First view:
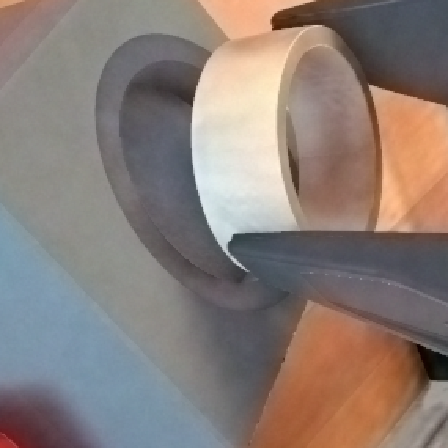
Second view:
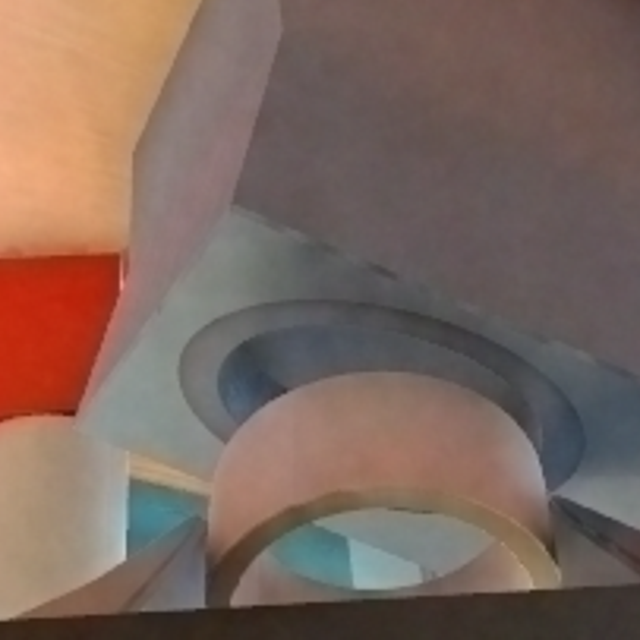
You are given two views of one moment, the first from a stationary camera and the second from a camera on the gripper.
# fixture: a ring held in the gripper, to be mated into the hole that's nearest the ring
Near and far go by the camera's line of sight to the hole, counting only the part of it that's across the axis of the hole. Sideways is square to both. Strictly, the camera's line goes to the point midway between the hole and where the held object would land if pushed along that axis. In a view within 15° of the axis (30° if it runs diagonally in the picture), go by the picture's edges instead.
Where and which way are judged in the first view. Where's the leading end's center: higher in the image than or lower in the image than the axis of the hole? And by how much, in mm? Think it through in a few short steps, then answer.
Leading end at (253, 156), hole at (210, 169)
Gap along the axis ≈ 9.5 mm
Pushed straight in, it lands at (213, 179)
Its miss has a component of 9.9 px down in the image
Scale that way ≈ 5.81 px/mm
Offset = 9.9 / 5.81 = 1.7 mm
So: lower, 1.7 mm
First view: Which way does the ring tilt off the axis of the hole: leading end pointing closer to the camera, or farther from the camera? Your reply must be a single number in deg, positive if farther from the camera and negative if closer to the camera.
-3
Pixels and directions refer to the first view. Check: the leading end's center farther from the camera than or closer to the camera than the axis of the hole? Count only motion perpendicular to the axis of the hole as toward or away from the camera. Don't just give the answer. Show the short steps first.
The first view: leading end at (253, 156), hole at (210, 169)
The second view: leading end at (377, 494), hole at (376, 416)
Let g be the gap along the axis, d the offset away from the first view's camera, and s the offset downward in the first view
s ≈ 1.7 mm
In the first view it looks 7.3 mm out along the axis: 0.81 g + 0.58 d = 7.3
In the second view it looks 8.2 mm out along the axis: 0.9 g - 0.28 d - 0.33 s = 8.2
Solving: g = 9.5 mm, d = -0.7 mm
So: closer
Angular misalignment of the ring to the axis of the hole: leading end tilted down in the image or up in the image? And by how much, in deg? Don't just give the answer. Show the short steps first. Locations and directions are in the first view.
Leading end at (253, 156)
10 mm back along its center line: (306, 150)
If it were straight, that would be at (298, 132)
The difference has a component of 20.2 px down in the image
At about 6.12 px/mm, that's 20.2 / 6.12 = 3.3 mm
Its rear end leans asin(3.3 / 10) = 19° that way, so its leading end points up in the image
So: up, 19 deg
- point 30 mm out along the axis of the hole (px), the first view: (344, 94)
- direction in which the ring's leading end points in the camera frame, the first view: [-0.87, 0.07, 0.49]
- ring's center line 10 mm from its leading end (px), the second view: (381, 573)
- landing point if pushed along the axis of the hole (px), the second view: (389, 416)
